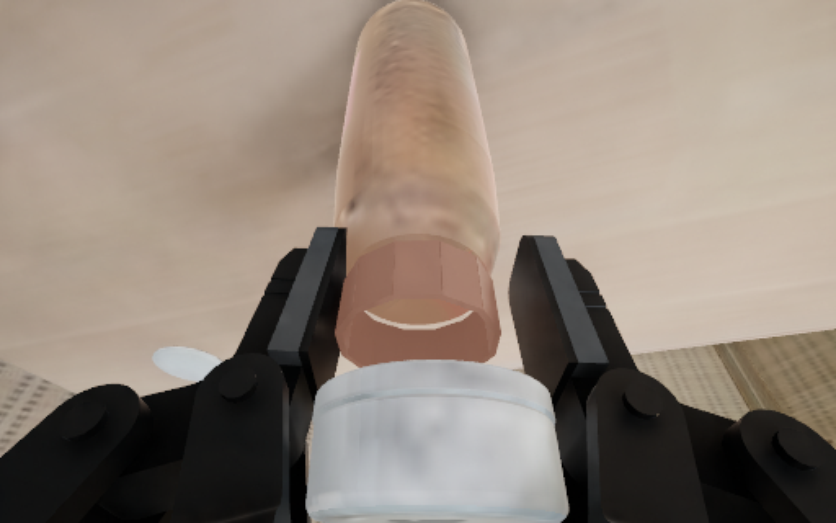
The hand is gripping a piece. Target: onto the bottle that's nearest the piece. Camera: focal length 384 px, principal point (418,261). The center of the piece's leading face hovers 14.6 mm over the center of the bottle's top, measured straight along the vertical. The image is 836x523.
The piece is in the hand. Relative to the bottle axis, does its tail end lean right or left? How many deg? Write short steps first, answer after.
Leading end at (432,405)
10 mm back along its center line: (432,468)
If it were straight, that would be at (432,466)
The difference has a component of 0.3 px right
At about 6.18 px/mm, that's 0.3 / 6.18 = 0.0 mm
Its tail end leans asin(0.0 / 10) = 0° that way
Answer: 0°
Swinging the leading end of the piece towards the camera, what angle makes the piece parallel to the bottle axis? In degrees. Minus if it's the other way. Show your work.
If it were straight, the piece would be seen about 67° from end-on
It's seen about 73° from end-on
Its tail end leans 73 - 67 = 6° farther from the camera, so its leading end points closer to the camera
Answer: -6
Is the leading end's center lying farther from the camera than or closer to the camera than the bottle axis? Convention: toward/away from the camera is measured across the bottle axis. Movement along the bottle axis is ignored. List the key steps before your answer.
Leading end at (432,405), bottle at (418,345)
Gap along the axis ≈ 14.6 mm
Pushed straight on, it lands at (431,335)
Its miss has a component of 10.1 px closer to the camera
Scale that way ≈ 2.57 px/mm
Offset = 10.1 / 2.57 = 3.9 mm
Answer: closer
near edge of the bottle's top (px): (417,293)
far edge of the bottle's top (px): (418,382)
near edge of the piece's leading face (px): (434,358)
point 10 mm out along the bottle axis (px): (417,390)
